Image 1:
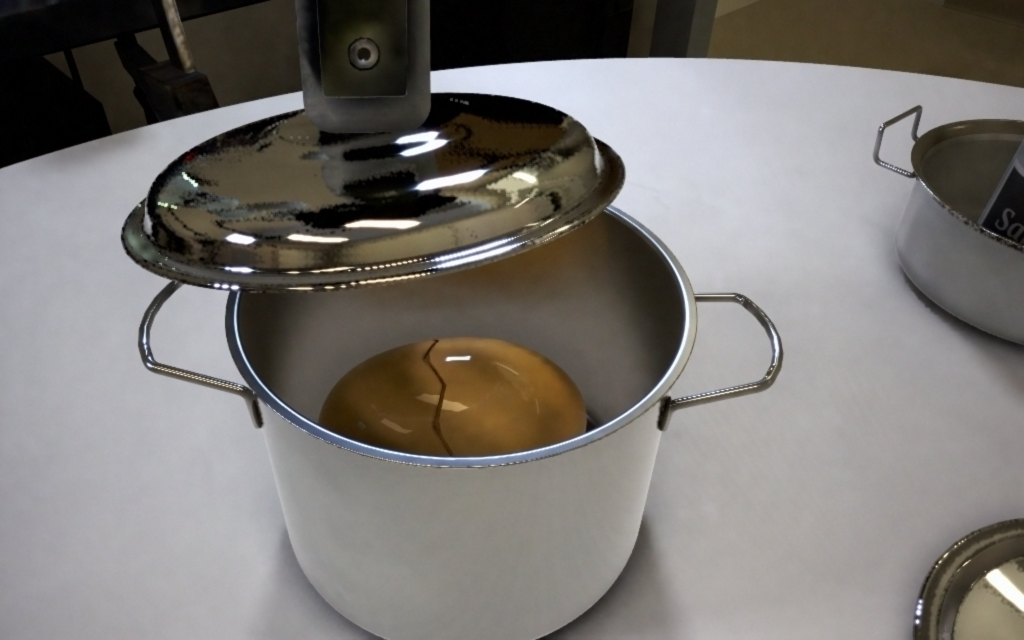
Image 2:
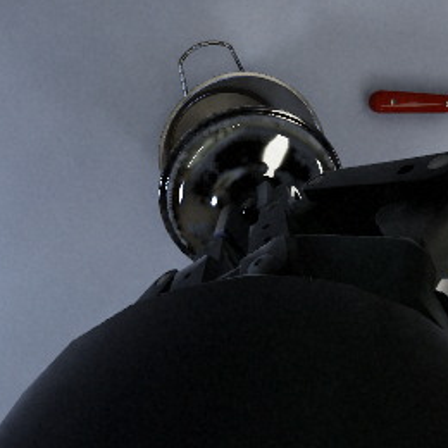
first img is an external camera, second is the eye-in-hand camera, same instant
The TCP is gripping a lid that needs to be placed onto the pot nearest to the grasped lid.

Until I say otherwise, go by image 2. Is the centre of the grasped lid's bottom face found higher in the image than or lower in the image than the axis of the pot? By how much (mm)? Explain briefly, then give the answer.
Leading end at (254, 198), pot at (247, 159)
Gap along the axis ≈ 19.1 mm
Pushed straight on, it lands at (247, 191)
Its miss has a component of 32.5 px down in the image
Scale that way ≈ 1.77 px/mm
Offset = 32.5 / 1.77 = 18.4 mm
Final answer: Lower, 18.4 mm

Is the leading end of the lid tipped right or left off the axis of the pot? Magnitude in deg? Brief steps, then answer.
Leading end at (254, 198)
10 mm back along its center line: (255, 206)
If it were straight, that would be at (258, 202)
The difference has a component of 2.9 px left
At about 2.01 px/mm, that's 2.9 / 2.01 = 1.4 mm
Its back end leans asin(1.4 / 10) = 8° that way, so its leading end points right
Final answer: Right, 8°

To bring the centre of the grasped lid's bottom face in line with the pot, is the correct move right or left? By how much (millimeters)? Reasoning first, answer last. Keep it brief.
Leading end at (254, 198), pot at (247, 159)
Gap along the axis ≈ 19.1 mm
Pushed straight on, it lands at (247, 191)
Its miss has a component of 0.6 px left
Scale that way ≈ 1.77 px/mm
Offset = 0.6 / 1.77 = 0.3 mm
Final answer: Right, 0.3 mm

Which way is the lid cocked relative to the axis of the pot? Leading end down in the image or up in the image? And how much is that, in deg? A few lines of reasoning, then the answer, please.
Leading end at (254, 198)
10 mm back along its center line: (255, 206)
If it were straight, that would be at (258, 202)
The difference has a component of 3.7 px down in the image
At about 2.0 px/mm, that's 3.7 / 2.0 = 1.8 mm
Its back end leans asin(1.8 / 10) = 10° that way, so its leading end points up in the image
Final answer: Up, 10°
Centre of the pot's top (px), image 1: (465, 286)
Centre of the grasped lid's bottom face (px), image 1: (380, 184)
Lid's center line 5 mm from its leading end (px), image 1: (376, 159)
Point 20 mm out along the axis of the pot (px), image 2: (255, 163)
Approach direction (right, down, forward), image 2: [-0.26, -0.14, 0.96]
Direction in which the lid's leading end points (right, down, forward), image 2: [-0.12, -0.32, 0.94]
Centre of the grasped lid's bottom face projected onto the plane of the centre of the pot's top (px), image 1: (387, 263)

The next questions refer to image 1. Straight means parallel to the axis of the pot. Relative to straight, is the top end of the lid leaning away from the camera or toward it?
It leans 13 degrees away from the camera.

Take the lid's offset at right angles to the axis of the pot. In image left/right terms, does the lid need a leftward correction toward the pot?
No

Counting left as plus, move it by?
-15.9 mm
